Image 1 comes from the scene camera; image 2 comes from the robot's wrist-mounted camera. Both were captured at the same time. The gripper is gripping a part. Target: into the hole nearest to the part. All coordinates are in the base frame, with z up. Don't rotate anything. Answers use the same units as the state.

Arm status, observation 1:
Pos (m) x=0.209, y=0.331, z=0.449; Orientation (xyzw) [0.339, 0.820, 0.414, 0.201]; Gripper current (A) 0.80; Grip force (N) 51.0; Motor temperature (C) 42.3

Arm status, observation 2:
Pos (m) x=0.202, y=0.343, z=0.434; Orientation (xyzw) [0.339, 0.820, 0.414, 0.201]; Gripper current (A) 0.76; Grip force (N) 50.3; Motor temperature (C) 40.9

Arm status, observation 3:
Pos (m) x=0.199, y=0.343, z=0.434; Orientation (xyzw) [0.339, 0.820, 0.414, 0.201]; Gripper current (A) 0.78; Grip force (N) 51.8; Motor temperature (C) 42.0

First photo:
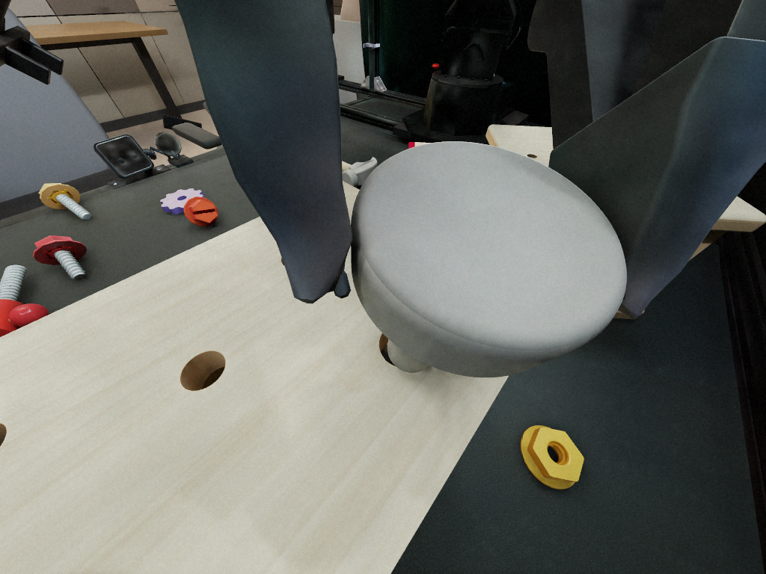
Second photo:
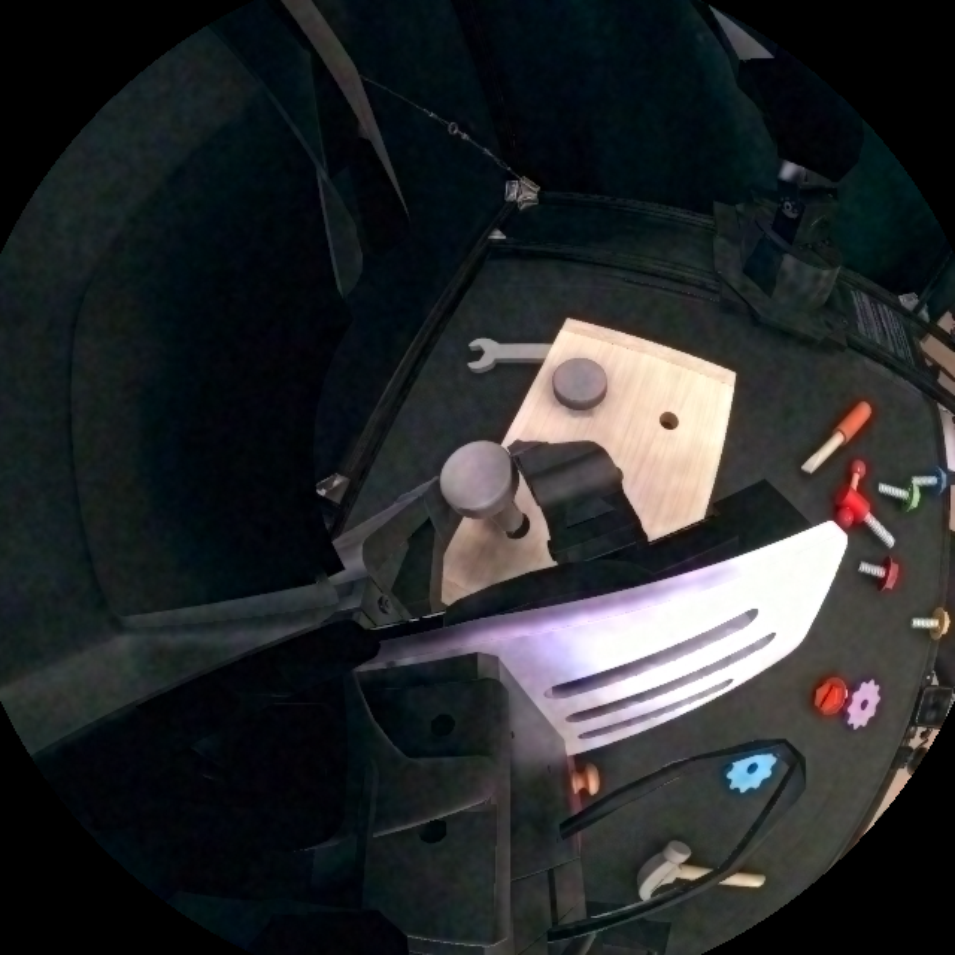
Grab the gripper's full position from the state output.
x=0.199, y=0.343, z=0.434
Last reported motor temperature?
42.0 C
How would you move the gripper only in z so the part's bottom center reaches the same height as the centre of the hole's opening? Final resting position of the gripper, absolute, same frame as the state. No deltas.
x=0.199, y=0.343, z=0.431
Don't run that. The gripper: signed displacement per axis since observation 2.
x=-0.003, y=0.000, z=0.000
